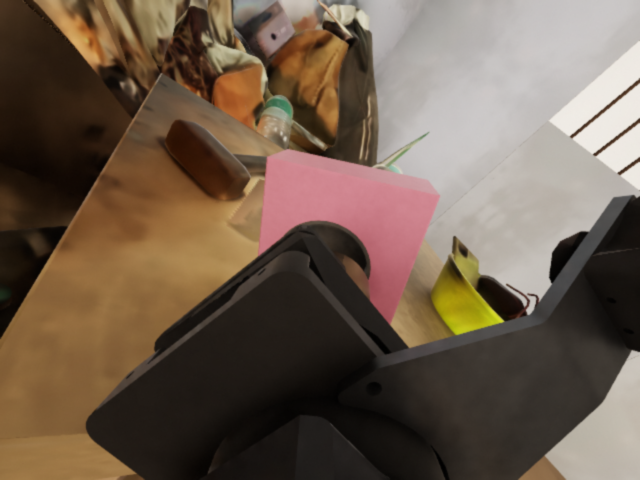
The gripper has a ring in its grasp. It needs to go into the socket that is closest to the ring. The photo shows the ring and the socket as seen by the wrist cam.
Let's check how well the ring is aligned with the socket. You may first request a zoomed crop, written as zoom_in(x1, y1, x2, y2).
zoom_in(250, 170, 430, 350)
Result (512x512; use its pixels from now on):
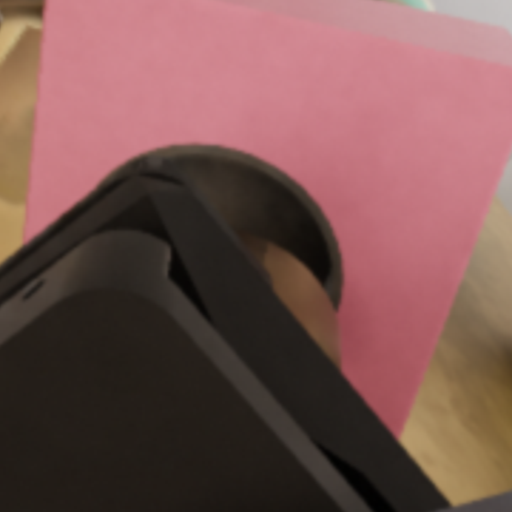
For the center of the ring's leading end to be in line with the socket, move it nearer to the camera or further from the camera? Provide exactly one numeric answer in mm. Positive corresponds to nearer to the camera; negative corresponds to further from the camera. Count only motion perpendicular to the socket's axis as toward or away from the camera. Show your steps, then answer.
Leading end at x=212, y=339, socket at x=203, y=273
Gap along the axis ≈ 10.8 mm
Pushed straight in, it lands at x=220, y=313
Its miss has a component of 32.5 px further from the camera
Scale that way ≈ 3.68 px/mm
Offset = 32.5 / 3.68 = 8.8 mm
Answer: 8.8
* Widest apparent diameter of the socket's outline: 255 px
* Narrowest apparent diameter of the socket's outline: 218 px
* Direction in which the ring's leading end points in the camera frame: [0.17, -0.40, 0.90]
